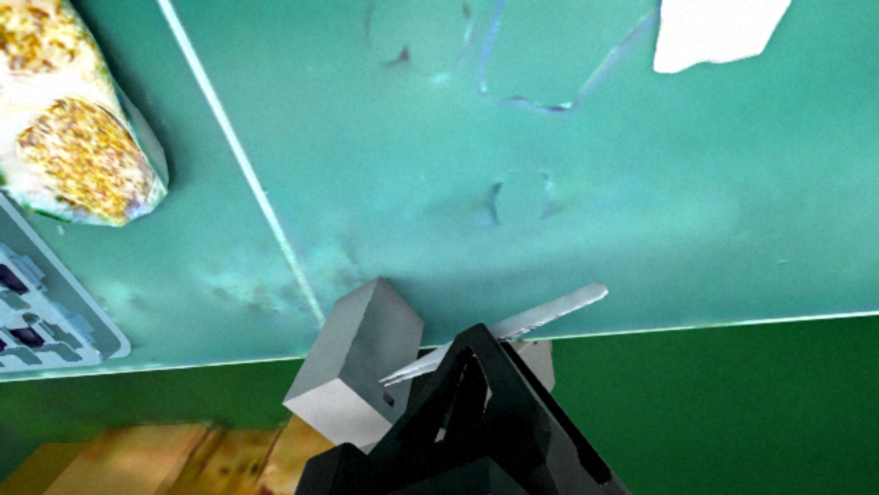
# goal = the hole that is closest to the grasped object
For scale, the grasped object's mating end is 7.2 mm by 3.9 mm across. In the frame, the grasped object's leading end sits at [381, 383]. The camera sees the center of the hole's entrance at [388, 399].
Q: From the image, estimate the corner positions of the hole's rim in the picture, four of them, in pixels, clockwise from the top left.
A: [384, 390], [394, 399], [392, 407], [382, 398]
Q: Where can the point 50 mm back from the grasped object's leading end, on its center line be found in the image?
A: [465, 347]
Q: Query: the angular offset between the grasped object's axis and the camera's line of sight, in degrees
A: 52°
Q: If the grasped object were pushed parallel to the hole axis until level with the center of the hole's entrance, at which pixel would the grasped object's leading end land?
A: [377, 385]
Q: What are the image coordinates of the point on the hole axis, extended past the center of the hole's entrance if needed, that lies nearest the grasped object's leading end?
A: [393, 397]
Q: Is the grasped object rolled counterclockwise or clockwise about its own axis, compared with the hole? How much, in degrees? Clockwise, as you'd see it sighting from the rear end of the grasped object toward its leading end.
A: Unclear from this view: probably between 6° counterclockwise and 41° counterclockwise. I'd look again from closer, or from another side.
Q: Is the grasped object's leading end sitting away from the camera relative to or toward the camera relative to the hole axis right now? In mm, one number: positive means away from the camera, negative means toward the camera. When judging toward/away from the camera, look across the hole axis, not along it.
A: -5.2
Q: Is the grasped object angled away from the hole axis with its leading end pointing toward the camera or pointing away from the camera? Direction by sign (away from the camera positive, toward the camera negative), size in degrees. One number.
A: -1
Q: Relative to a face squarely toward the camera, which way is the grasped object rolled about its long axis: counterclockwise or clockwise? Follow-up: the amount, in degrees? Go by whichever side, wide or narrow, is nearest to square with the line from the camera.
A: Can't tell exactly from this view: somewhere between 47° clockwise and 11° clockwise. I'd look again from closer, or from another side.
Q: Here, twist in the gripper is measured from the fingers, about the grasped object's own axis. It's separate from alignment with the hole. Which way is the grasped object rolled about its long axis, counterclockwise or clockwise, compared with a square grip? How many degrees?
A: Can't tell exactly from this view: probably between 15° counterclockwise and 50° counterclockwise. I'd look again from closer, or from another side.
